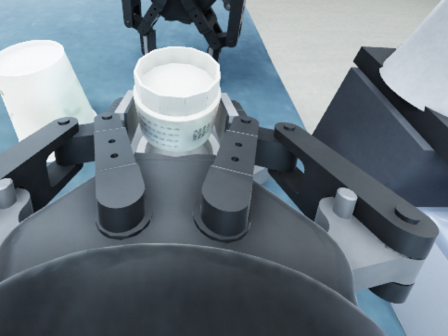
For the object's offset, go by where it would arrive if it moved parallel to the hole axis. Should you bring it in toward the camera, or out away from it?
Out away from it
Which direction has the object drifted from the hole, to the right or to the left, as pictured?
It has drifted to the left.
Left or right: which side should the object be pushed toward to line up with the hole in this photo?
right
